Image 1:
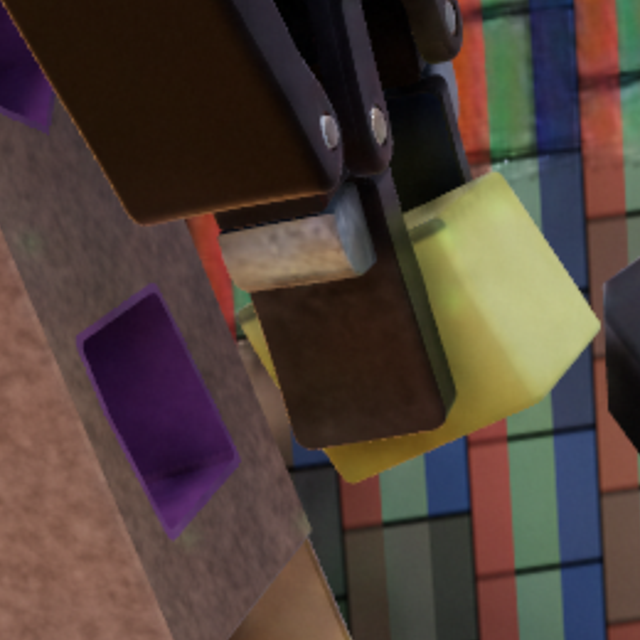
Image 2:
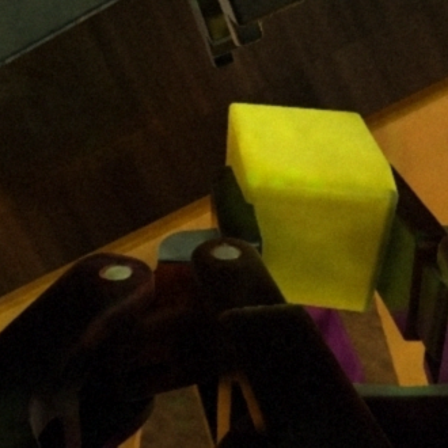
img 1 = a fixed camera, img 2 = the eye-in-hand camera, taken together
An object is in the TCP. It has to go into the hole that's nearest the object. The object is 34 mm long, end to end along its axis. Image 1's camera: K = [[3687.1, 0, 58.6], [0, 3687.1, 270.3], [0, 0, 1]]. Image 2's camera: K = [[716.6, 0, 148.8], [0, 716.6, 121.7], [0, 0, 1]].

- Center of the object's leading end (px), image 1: (319, 368)
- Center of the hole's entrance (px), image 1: (160, 402)
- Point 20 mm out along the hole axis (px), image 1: (282, 365)
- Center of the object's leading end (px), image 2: (290, 260)
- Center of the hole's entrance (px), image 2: (283, 346)
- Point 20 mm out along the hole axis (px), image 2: (288, 283)
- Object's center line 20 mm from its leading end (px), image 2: (300, 196)
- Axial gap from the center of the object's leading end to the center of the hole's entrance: 25 mm
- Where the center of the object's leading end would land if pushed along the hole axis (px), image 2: (284, 341)
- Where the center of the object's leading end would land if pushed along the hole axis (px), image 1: (164, 414)

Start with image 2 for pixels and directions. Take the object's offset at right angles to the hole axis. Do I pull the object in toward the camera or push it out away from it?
Pull it in toward the camera, 2 mm.

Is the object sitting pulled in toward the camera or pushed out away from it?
Pushed out away from the camera, 2 mm.

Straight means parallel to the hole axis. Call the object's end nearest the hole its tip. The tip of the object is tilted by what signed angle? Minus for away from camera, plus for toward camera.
-8°

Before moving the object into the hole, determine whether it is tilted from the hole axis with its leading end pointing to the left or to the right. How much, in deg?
3° left

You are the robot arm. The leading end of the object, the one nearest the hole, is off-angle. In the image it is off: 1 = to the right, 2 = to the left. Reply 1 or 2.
2

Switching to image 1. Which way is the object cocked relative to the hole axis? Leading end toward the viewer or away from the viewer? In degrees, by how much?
3° away

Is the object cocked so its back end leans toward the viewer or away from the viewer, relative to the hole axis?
Toward
